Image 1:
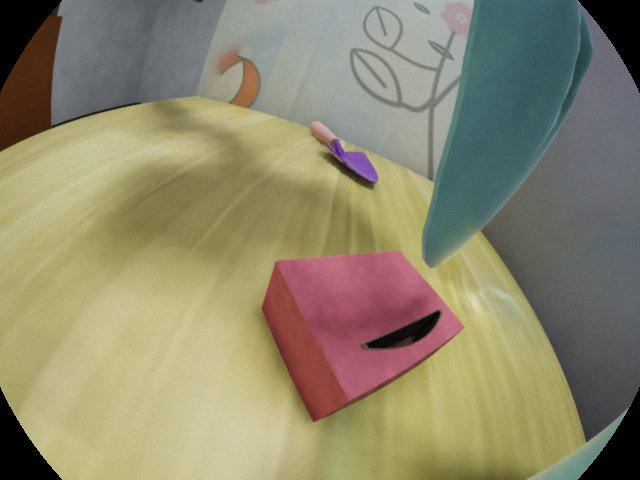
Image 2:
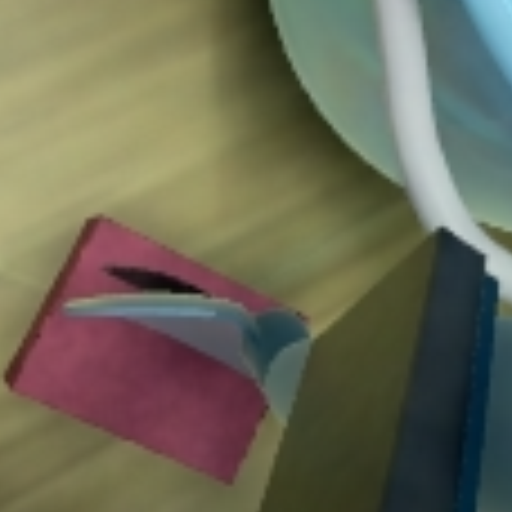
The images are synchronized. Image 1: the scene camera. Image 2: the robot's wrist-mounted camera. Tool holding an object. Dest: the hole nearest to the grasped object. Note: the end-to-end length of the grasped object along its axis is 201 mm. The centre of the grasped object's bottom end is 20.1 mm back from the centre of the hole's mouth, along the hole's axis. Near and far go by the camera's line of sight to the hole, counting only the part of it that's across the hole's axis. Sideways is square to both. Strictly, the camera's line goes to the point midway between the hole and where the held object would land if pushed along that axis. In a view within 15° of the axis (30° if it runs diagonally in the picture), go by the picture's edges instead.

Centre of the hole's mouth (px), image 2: [185, 296]

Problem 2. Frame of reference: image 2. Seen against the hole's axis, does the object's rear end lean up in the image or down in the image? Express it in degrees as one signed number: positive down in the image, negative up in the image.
-4

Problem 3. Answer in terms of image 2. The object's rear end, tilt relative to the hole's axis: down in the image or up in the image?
Up
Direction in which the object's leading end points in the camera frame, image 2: [-0.40, 0.13, 0.91]
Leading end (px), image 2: [178, 337]
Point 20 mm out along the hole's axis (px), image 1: [453, 291]

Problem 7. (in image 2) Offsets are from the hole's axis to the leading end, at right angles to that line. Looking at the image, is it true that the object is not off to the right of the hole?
Yes

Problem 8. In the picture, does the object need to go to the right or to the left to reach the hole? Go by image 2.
It needs to go to the right.
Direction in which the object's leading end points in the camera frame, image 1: [-0.37, 0.72, 0.58]
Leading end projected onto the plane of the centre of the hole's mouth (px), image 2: [163, 330]
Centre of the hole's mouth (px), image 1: [414, 332]
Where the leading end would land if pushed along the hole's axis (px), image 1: [399, 307]
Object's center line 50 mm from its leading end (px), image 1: [534, 124]
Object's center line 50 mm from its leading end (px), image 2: [232, 341]
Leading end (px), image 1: [433, 266]
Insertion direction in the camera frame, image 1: [-0.34, 0.77, 0.54]

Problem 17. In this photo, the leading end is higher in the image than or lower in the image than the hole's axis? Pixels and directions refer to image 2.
Lower

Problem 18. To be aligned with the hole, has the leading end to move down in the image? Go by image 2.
No
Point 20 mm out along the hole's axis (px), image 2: [202, 300]
